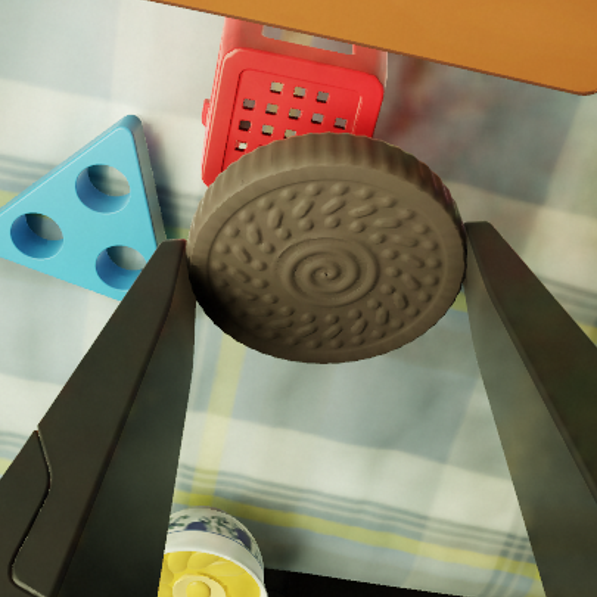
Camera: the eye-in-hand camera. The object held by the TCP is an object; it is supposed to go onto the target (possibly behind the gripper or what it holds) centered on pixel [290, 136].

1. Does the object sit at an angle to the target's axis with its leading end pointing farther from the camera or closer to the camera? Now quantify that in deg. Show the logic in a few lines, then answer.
Leading end at (324, 239)
10 mm back along its center line: (326, 283)
If it were straight, that would be at (326, 273)
The difference has a component of 10.0 px farther from the camera
At about 5.37 px/mm, that's 10.0 / 5.37 = 1.9 mm
Its back end leans asin(1.9 / 10) = 11° that way, so its leading end points closer to the camera
Final answer: Closer, 11°

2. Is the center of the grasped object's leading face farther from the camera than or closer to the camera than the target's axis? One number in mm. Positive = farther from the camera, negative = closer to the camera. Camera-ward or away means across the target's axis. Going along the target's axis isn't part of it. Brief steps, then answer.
Leading end at (324, 239), target at (290, 136)
Gap along the axis ≈ 6.5 mm
Pushed straight on, it lands at (323, 219)
Its miss has a component of 82.8 px farther from the camera
Scale that way ≈ 5.07 px/mm
Offset = 82.8 / 5.07 = 16.3 mm
Final answer: 16.3

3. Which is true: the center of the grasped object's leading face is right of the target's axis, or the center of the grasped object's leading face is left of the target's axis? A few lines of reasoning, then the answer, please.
Leading end at (324, 239), target at (290, 136)
Gap along the axis ≈ 6.5 mm
Pushed straight on, it lands at (323, 219)
Its miss has a component of 34.8 px right
Scale that way ≈ 5.64 px/mm
Offset = 34.8 / 5.64 = 6.2 mm
Final answer: Right
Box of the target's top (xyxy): [195, 41, 391, 222]
